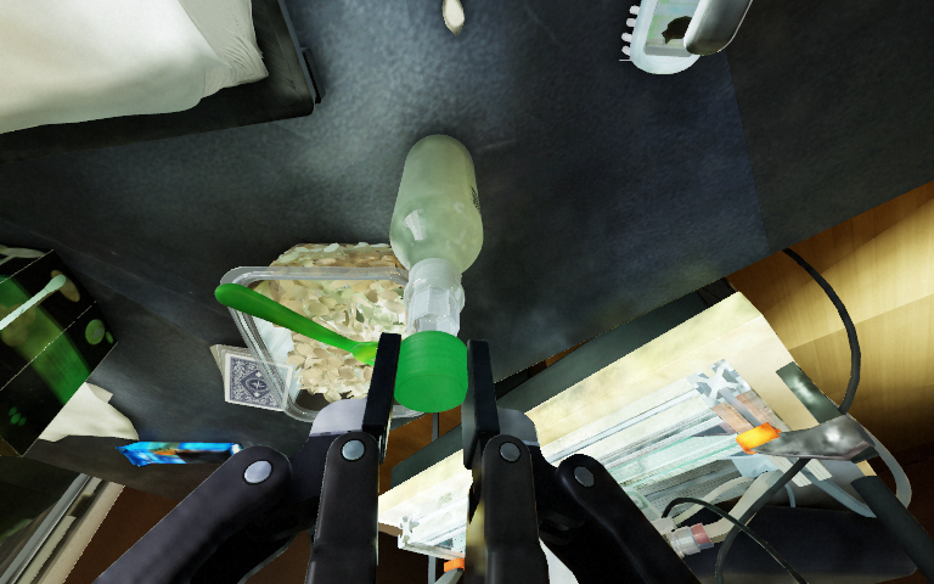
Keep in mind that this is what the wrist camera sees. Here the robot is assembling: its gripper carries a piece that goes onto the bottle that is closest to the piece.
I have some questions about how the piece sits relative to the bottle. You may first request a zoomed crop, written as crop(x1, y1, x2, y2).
crop(370, 300, 500, 430)
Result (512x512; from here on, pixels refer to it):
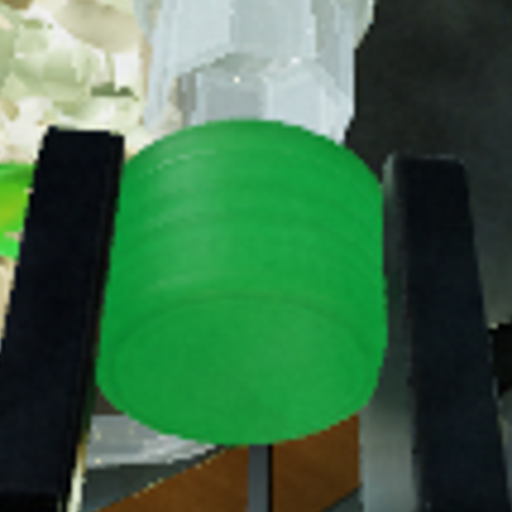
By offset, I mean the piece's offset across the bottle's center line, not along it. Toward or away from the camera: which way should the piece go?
Toward the camera
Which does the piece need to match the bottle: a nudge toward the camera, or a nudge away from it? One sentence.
It needs a nudge toward the camera.
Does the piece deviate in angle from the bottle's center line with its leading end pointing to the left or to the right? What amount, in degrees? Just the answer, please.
left, 0.8°
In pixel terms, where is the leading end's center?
(245, 200)
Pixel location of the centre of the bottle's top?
(248, 118)
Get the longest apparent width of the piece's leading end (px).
275 px
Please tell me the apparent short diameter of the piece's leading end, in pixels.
175 px
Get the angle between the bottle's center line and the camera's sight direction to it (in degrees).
46.0°
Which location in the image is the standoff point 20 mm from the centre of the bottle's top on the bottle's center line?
(241, 290)
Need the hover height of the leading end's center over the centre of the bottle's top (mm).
8.7 mm
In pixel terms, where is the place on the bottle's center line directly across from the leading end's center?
(245, 188)
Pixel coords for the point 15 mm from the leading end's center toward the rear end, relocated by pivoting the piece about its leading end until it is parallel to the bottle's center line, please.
(239, 339)
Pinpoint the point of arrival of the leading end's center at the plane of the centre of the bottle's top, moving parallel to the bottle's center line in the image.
(248, 130)
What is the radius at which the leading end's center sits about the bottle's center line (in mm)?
1.6 mm
